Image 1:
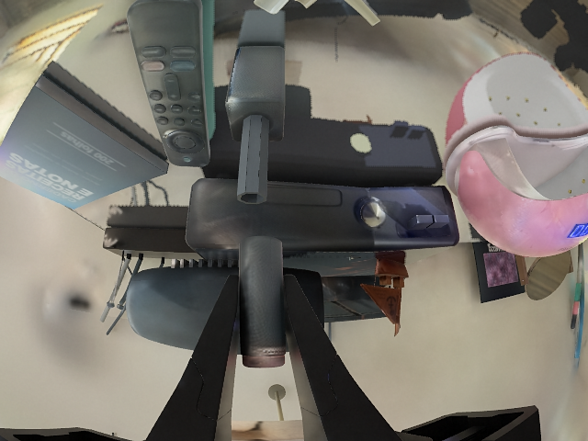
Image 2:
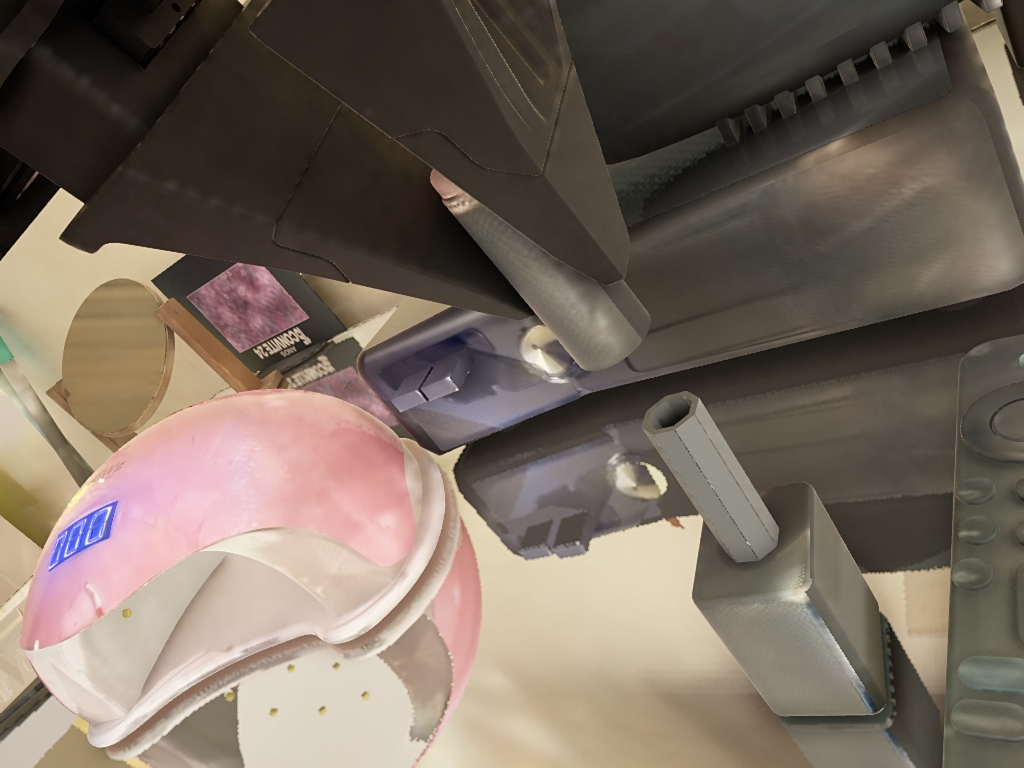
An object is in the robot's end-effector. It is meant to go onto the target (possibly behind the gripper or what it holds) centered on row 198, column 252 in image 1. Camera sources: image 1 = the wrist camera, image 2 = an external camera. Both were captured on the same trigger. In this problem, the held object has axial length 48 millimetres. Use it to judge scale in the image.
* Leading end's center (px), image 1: [260, 244]
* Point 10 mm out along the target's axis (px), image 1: [251, 221]
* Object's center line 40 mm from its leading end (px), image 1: [263, 346]
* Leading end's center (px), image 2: [612, 338]
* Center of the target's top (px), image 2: [669, 412]
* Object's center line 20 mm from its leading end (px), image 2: [554, 266]
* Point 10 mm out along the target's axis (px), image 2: [646, 375]
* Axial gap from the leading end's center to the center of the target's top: 18.4 mm
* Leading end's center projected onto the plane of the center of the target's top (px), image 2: [656, 405]
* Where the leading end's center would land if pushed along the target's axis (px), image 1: [261, 201]
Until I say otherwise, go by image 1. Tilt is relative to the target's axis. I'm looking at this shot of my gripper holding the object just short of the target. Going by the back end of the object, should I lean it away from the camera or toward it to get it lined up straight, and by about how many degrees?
Away from the camera, 7.5°
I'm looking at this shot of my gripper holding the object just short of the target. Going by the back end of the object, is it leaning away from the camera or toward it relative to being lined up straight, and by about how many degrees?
Toward the camera, 7.5°
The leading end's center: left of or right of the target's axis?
Right
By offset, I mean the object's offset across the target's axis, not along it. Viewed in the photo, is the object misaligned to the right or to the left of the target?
Right
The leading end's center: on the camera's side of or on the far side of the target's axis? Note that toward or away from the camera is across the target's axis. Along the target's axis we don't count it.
Far side
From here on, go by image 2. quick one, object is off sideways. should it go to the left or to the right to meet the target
to the right
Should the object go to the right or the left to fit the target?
It should go to the right.
